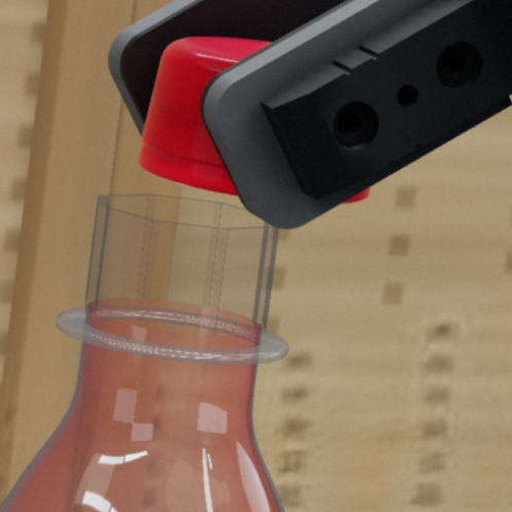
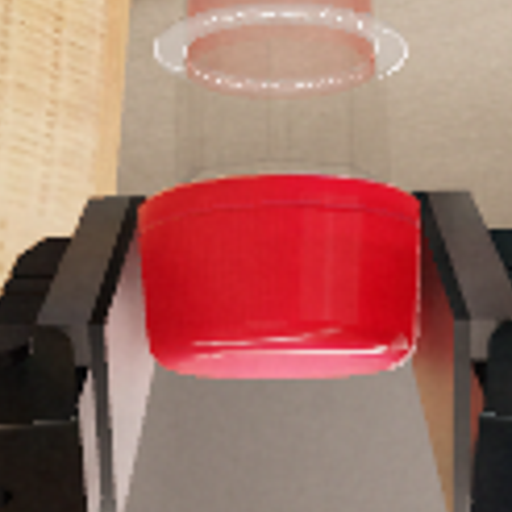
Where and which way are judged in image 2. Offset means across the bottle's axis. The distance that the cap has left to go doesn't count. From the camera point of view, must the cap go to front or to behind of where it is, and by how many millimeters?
To behind, 9 mm

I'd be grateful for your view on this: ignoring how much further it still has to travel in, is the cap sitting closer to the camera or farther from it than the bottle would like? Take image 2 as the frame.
closer

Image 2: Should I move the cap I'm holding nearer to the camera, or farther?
I should move it farther.
